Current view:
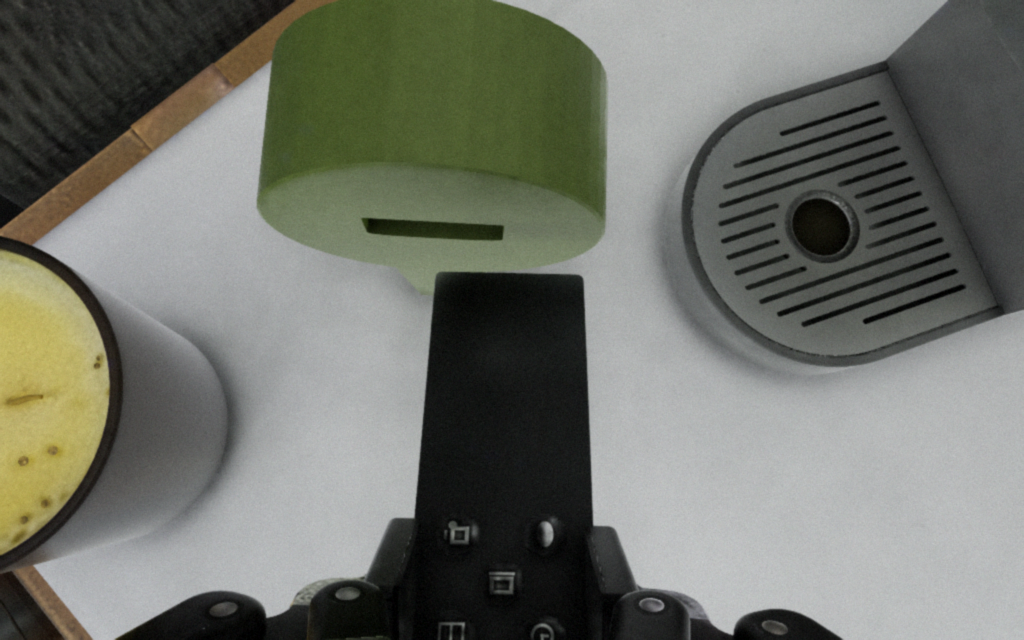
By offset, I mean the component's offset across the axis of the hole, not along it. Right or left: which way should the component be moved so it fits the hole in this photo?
left
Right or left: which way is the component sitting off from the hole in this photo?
right
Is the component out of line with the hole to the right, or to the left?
right
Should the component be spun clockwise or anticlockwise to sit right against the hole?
clockwise
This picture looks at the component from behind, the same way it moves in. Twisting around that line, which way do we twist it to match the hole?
Clockwise.
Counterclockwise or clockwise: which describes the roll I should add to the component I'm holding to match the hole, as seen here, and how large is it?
Clockwise, 3°.
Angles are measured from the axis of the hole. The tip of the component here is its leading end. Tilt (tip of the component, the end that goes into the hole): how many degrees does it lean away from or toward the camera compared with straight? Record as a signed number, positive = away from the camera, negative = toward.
21°
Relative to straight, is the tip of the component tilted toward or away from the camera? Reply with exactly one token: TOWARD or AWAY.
AWAY
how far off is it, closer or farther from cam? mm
closer, 11 mm
